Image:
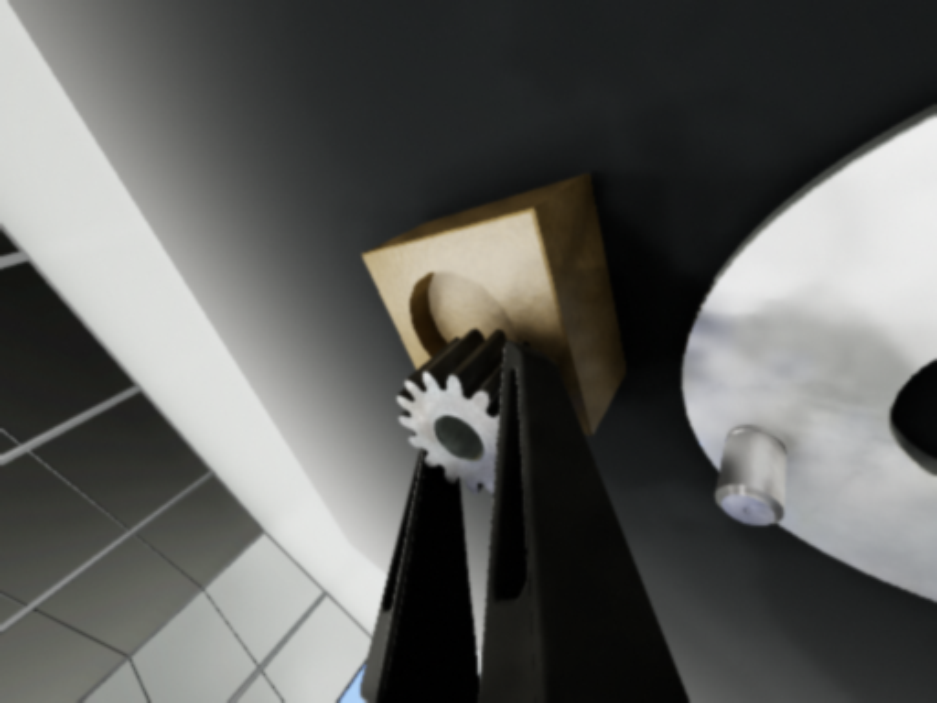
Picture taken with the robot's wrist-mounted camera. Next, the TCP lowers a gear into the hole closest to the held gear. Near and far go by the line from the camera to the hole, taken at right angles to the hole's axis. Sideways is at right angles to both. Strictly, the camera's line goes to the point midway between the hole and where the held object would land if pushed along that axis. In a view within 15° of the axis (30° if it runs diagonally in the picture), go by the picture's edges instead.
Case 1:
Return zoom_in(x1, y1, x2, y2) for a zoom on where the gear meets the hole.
zoom_in(320, 170, 700, 550)
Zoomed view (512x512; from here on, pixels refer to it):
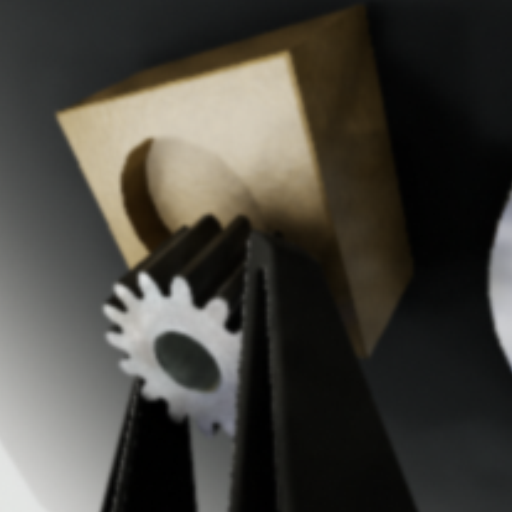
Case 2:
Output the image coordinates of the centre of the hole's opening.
[189, 222]
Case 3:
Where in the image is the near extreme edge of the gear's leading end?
[298, 246]
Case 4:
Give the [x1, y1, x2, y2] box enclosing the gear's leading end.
[167, 213, 330, 364]
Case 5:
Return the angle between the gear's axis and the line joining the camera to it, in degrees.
45
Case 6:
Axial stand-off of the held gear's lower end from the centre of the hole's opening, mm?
4.4 mm
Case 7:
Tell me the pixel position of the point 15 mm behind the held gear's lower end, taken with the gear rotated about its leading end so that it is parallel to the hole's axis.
[206, 335]
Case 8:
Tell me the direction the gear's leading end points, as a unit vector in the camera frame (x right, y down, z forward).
[0.51, -0.48, 0.72]
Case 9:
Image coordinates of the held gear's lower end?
[242, 293]
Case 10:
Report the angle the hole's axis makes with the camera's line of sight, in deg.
51
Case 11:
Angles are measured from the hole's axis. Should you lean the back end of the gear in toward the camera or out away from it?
away
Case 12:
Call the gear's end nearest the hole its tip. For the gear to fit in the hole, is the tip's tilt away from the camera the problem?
Yes
